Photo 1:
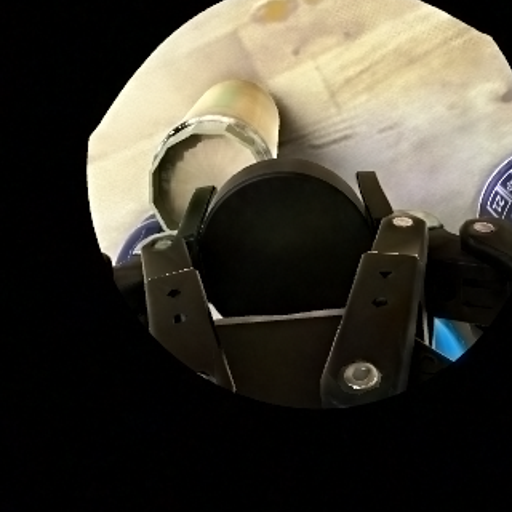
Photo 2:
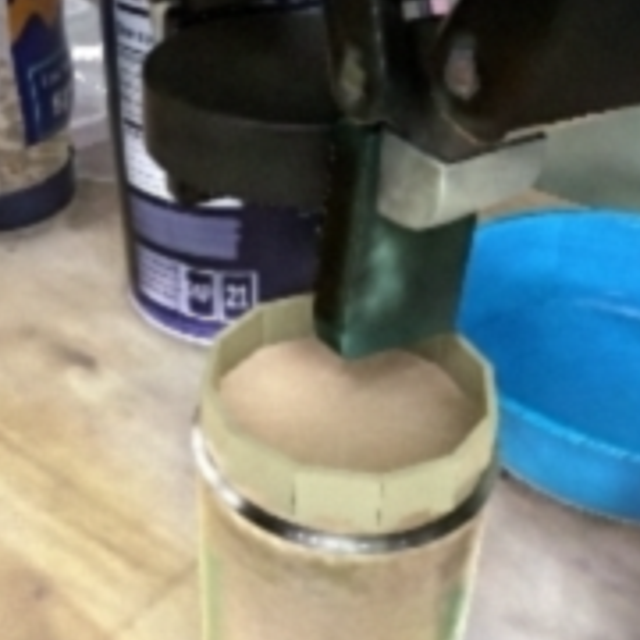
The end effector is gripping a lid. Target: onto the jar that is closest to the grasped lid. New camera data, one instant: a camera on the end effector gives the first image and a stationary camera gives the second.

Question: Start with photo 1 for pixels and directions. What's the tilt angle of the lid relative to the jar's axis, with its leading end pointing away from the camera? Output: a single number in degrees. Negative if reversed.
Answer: 0
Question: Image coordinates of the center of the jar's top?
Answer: x=208, y=189
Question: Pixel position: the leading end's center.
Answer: x=286, y=238
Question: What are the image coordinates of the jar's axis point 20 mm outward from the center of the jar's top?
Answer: x=197, y=213
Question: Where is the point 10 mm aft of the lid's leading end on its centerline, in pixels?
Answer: x=286, y=255
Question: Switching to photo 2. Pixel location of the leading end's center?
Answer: x=296, y=136
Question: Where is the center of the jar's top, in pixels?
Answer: x=346, y=374
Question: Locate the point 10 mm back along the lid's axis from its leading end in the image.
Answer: x=300, y=78
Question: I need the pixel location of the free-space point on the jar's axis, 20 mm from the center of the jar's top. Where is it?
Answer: x=356, y=263
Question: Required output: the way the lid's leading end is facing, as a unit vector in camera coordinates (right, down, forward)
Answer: [0.03, 0.85, 0.53]
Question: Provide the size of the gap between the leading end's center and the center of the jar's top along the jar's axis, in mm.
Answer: 27
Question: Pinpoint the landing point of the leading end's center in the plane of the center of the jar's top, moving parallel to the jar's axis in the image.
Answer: x=290, y=273
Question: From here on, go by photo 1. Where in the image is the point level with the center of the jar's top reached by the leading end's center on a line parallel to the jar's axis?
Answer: x=287, y=201
